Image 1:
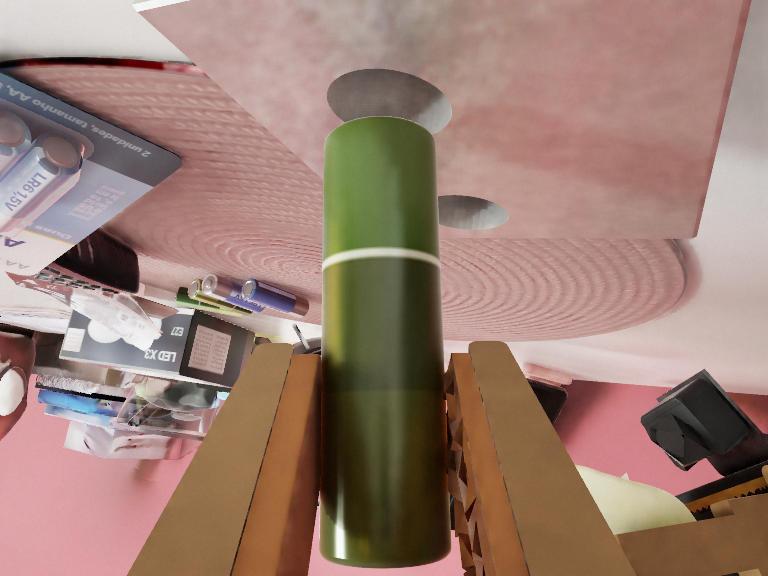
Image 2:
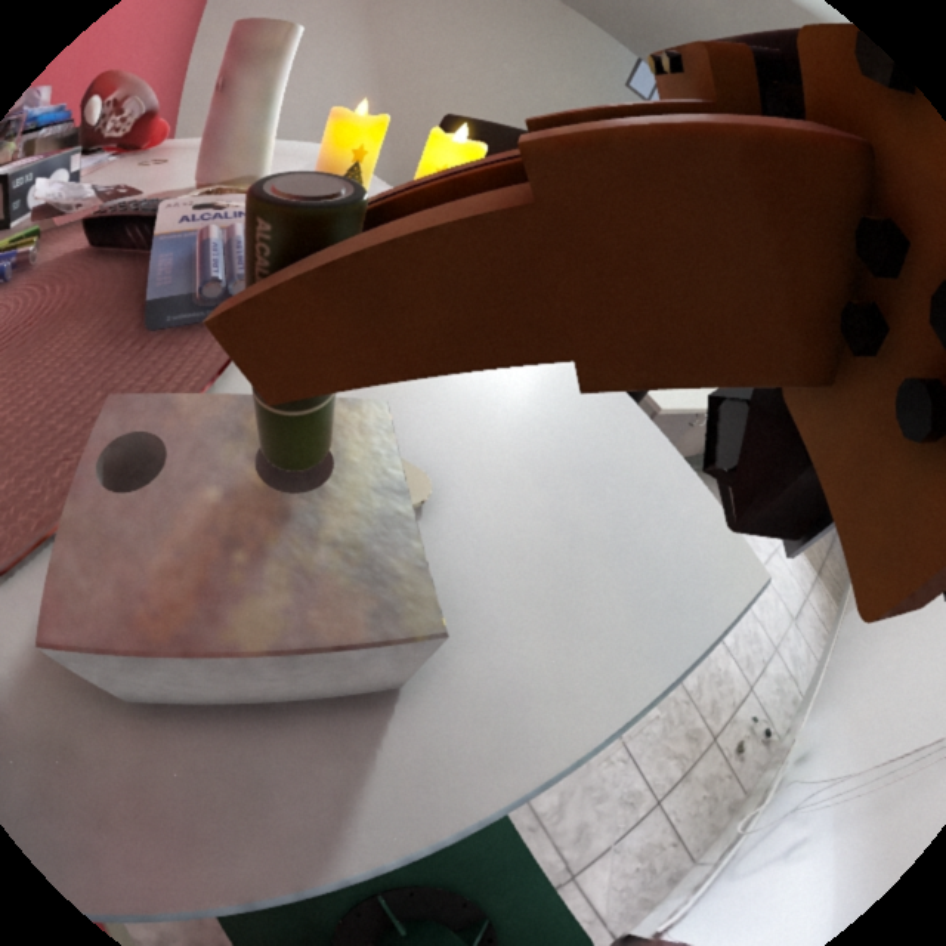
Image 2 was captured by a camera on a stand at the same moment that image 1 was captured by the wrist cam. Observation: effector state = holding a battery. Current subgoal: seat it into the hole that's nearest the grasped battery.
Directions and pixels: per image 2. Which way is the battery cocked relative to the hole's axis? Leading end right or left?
Right
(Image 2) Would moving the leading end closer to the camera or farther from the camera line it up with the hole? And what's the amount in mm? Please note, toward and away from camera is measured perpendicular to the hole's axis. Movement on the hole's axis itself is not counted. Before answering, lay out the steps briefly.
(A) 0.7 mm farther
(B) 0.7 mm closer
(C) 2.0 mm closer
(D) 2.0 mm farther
Image 2: leading end at (295,446), hole at (294,461)
Image 1: leading end at (379,132), hole at (389,107)
Let g be the gap along the axis, d the offset away from image 2's camera, and s the offset to the right in image 2
s ≈ 0.2 mm
In image 2 it looks 2.9 mm out along the axis: 0.67 g + 0.74 d = 2.9
In image 1 it looks -0.7 mm across the axis (right is positive): -0.9 d - 0.44 s = -0.7
Solving: g = 3.6 mm, d = 0.7 mm
So: B
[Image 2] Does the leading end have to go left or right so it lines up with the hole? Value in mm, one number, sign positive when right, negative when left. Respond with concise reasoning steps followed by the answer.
Leading end at (295,446), hole at (294,461)
Gap along the axis ≈ 3.7 mm
Pushed straight in, it lands at (295,458)
Its miss has a component of 0.8 px right
Scale that way ≈ 4.84 px/mm
Offset = 0.8 / 4.84 = 0.2 mm
So: -0.2
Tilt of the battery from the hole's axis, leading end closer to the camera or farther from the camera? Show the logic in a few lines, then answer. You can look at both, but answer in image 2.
If it were straight, the battery would be seen about 44° from end-on
It's seen about 36° from end-on
Its tail end leans 44 - 36 = 8° closer to the camera, so its leading end points farther from the camera
So: Farther
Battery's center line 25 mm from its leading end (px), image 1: (382,325)
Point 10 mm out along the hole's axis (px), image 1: (377,178)
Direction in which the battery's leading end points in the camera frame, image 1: [-0.01, -0.97, 0.24]
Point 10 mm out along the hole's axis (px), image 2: (296,424)
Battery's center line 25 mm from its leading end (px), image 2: (295,347)
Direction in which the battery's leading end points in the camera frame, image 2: [-0.33, 0.53, 0.78]
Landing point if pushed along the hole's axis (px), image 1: (384,107)
